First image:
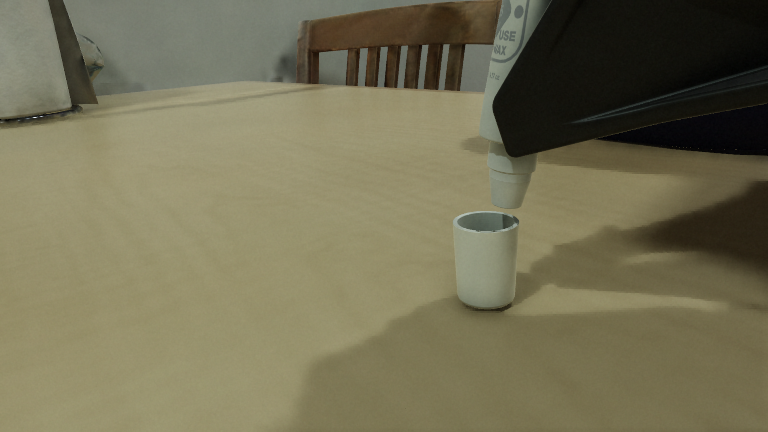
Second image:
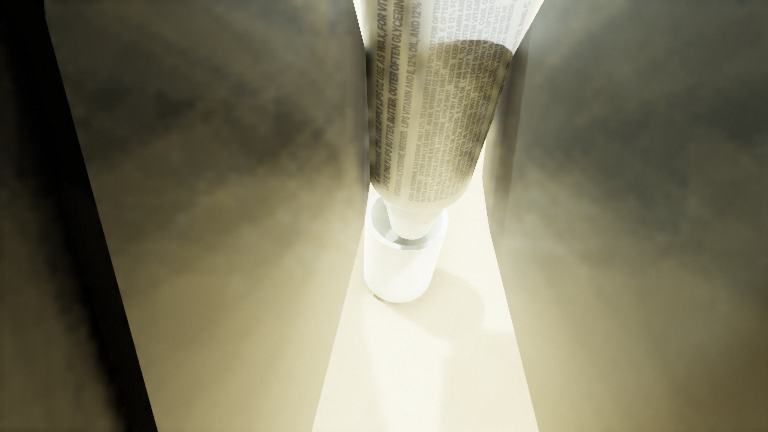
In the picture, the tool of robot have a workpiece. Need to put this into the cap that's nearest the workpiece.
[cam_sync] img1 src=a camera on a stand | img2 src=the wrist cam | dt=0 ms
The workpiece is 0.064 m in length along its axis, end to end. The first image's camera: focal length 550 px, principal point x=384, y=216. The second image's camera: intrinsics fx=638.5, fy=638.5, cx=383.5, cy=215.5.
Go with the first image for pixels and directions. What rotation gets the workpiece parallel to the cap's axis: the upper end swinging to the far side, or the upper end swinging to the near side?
Far side
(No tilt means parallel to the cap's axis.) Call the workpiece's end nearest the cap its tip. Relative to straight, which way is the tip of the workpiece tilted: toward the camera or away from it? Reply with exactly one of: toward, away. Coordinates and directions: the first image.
away
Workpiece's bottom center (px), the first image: x=506, y=205
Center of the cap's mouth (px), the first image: x=485, y=221
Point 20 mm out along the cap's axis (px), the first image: x=485, y=134
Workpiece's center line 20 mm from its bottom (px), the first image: x=517, y=117
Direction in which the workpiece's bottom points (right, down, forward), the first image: [-0.04, 0.93, 0.36]
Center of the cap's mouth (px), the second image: x=407, y=216
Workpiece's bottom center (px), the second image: x=410, y=223
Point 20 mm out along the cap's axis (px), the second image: x=421, y=136
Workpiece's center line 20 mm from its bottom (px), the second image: x=423, y=151
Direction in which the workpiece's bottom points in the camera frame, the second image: [-0.06, 0.53, 0.85]
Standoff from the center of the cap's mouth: 3.8 mm
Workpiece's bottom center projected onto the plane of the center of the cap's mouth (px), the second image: x=407, y=237
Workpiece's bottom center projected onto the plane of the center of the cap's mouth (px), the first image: x=506, y=221
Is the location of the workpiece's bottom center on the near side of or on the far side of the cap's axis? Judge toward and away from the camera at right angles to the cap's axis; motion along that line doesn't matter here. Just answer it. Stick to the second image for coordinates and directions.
Near side
